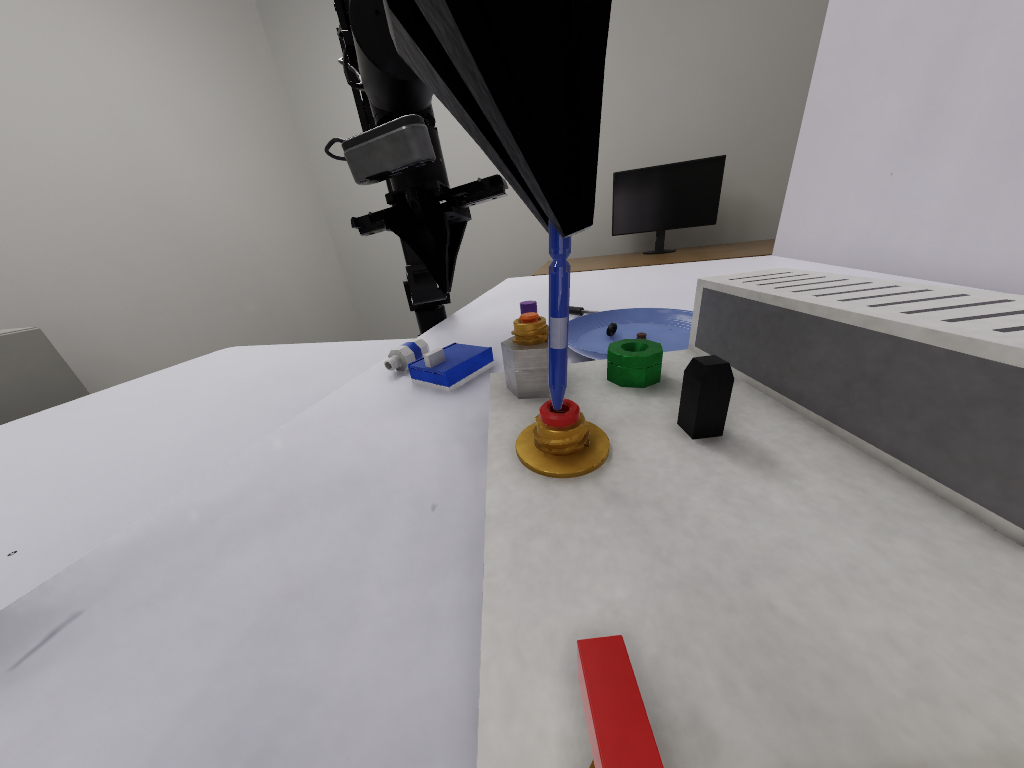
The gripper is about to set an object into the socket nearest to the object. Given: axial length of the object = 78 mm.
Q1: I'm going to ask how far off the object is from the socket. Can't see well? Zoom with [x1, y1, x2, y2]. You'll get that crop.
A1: [500, 350, 600, 450]
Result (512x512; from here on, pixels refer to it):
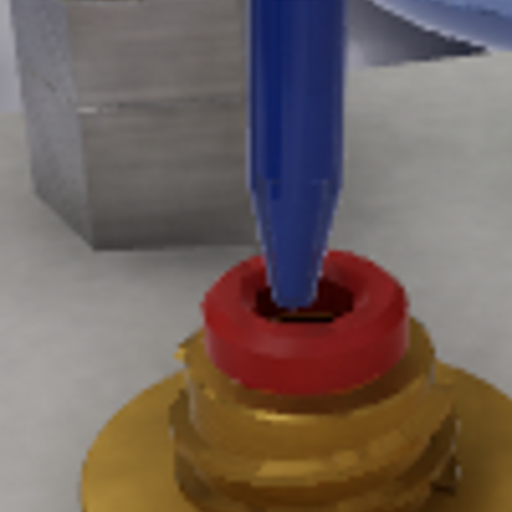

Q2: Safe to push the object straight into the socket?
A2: Not yet. Tilt the object's rear end 3.7° left, pivoting on its leading end. Move the object 0.9 mm right and 5.3 mm to the far side. Then push it straight in.

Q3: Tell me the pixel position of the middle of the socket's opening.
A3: (302, 290)

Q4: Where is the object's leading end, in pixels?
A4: (293, 300)

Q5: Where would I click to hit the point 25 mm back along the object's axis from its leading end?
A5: (297, 18)

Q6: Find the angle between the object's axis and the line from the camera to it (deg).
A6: 61.3°

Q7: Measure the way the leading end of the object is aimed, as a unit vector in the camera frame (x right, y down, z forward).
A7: [0.04, 0.91, 0.41]

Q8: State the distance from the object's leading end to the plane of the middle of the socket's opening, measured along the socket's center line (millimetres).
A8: 2.2 mm

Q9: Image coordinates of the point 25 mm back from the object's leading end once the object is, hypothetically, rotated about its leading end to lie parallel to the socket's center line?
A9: (277, 22)

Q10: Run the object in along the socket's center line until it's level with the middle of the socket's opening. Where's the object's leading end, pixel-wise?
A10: (294, 322)
